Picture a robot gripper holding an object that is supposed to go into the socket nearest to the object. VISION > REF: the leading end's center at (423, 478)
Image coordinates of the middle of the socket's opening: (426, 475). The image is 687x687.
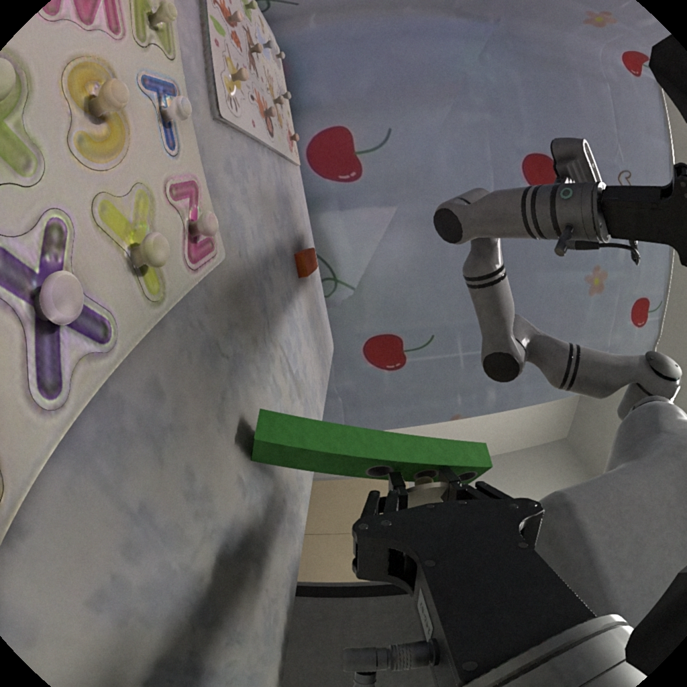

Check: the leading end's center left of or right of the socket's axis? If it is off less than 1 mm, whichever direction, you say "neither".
Left

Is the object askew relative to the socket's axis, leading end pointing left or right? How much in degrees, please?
0.0°

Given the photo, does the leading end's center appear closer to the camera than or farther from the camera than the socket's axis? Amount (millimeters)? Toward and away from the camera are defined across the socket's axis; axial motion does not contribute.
Closer, 1.9 mm

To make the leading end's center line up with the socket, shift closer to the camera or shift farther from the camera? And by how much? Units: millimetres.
Farther, 1.9 mm

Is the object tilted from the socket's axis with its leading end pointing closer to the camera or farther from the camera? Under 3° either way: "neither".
neither

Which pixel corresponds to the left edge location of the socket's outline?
(414, 477)

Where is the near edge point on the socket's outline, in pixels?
(425, 470)

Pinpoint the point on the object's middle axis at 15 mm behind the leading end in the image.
(426, 498)

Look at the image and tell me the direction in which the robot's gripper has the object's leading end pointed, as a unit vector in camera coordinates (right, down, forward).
[-0.01, -0.67, 0.74]

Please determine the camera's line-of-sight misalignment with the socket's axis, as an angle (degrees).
67.7°

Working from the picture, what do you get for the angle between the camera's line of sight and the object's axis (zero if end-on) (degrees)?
68.2°

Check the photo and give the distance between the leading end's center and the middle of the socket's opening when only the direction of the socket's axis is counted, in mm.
2.6 mm

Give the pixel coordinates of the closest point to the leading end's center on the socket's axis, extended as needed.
(426, 478)

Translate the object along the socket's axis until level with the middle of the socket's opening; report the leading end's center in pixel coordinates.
(422, 474)

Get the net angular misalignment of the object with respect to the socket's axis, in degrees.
0.1°
